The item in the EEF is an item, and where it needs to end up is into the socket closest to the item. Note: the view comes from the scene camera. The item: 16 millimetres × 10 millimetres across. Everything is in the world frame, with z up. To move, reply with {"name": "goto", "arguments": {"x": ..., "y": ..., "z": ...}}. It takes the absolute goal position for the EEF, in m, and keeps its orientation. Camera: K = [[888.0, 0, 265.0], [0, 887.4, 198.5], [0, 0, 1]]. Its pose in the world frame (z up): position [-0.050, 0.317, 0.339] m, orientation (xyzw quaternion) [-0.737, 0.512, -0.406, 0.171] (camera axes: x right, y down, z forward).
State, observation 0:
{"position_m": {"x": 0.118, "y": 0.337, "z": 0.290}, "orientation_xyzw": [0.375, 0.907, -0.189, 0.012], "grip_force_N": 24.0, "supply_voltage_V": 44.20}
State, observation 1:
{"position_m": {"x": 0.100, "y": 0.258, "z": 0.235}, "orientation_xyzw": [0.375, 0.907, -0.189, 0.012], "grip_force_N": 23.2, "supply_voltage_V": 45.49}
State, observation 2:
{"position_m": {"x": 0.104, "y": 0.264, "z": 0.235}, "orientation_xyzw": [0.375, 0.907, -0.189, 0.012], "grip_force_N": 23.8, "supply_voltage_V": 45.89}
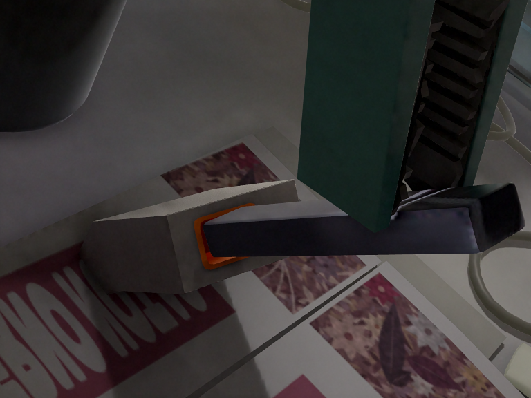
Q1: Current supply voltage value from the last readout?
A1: 45.89 V
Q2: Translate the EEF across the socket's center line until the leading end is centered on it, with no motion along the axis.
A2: {"name": "goto", "arguments": {"x": 0.105, "y": 0.261, "z": 0.234}}
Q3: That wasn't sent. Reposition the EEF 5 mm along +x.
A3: {"name": "goto", "arguments": {"x": 0.109, "y": 0.264, "z": 0.235}}
